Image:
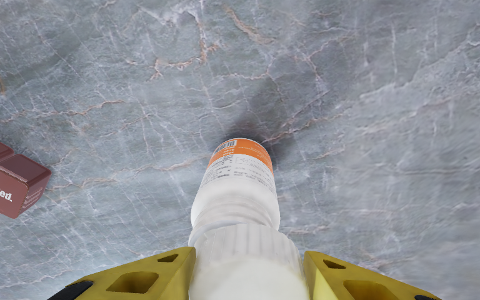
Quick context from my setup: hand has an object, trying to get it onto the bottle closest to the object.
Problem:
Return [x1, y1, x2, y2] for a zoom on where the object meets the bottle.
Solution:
[160, 100, 360, 300]
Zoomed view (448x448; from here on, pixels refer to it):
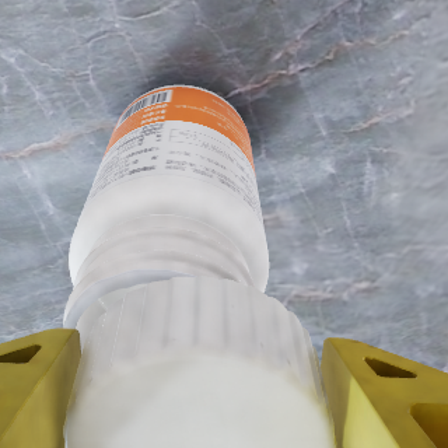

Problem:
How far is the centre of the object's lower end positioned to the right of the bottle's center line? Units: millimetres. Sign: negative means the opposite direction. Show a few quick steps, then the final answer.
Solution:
Leading end at (199, 372), bottle at (159, 351)
Gap along the axis ≈ 2.2 mm
Pushed straight on, it lands at (199, 362)
Its miss has a component of 40.5 px to the right
Scale that way ≈ 5.54 px/mm
Offset = 40.5 / 5.54 = 7.3 mm
So: 7.3

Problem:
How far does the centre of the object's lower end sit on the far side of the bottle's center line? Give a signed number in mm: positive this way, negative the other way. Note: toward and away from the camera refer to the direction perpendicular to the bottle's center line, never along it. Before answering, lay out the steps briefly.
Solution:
Leading end at (199, 372), bottle at (159, 351)
Gap along the axis ≈ 2.2 mm
Pushed straight on, it lands at (199, 362)
Its miss has a component of 7.7 px further from the camera
Scale that way ≈ 3.96 px/mm
Offset = 7.7 / 3.96 = 1.9 mm
So: 1.9

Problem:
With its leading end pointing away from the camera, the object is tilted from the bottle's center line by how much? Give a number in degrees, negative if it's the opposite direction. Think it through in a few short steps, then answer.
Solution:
If it were straight, the object would be seen about 51° from end-on
It's seen about 48° from end-on
Its back end leans 51 - 48 = 3° nearer to the camera, so its leading end points further from the camera
So: 3

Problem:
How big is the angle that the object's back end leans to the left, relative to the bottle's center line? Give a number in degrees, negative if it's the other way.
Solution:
0
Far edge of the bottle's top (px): (156, 417)
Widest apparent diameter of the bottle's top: 199 px
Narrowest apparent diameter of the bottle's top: 143 px
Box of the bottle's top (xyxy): [60, 272, 258, 417]
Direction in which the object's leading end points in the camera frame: [0.05, -0.35, 0.94]
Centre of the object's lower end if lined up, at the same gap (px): (158, 361)
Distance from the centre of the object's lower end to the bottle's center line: 7.6 mm
